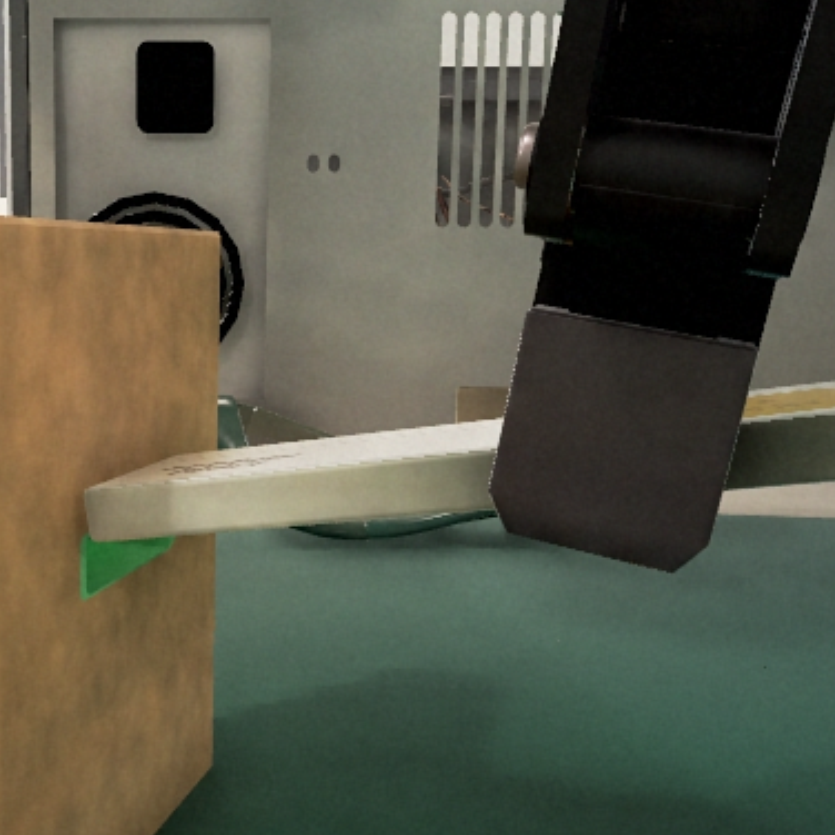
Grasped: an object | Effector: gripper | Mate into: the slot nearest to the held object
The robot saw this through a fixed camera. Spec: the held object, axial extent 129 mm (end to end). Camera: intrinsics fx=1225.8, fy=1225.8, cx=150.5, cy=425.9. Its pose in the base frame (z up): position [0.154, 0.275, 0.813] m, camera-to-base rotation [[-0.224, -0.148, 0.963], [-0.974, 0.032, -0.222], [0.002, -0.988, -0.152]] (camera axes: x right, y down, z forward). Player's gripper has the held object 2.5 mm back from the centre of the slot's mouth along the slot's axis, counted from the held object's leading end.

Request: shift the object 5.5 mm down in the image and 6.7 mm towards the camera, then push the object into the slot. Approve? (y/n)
No. That move goes the wrong way. Tilt the object's tail end 9 degrees down in the image and 4 degrees away from the camera, pivoting on its leading end. Move the object 5.5 mm down in the image and 6.7 mm away from the camera. Then slide it straight in.
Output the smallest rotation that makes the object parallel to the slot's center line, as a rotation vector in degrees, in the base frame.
[8, -6, 2]
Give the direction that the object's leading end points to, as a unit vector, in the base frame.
[0.59, 0.79, -0.18]
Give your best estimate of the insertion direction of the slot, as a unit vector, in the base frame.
[0.57, 0.82, 0.00]
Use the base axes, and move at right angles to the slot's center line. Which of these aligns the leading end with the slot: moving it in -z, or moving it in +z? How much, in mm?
-z, 6.9 mm
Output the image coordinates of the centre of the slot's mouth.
(139, 537)
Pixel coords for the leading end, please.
(142, 492)
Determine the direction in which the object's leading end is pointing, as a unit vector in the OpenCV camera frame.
[-0.90, 0.11, 0.41]
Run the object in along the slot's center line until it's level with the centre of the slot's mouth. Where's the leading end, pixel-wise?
(123, 490)
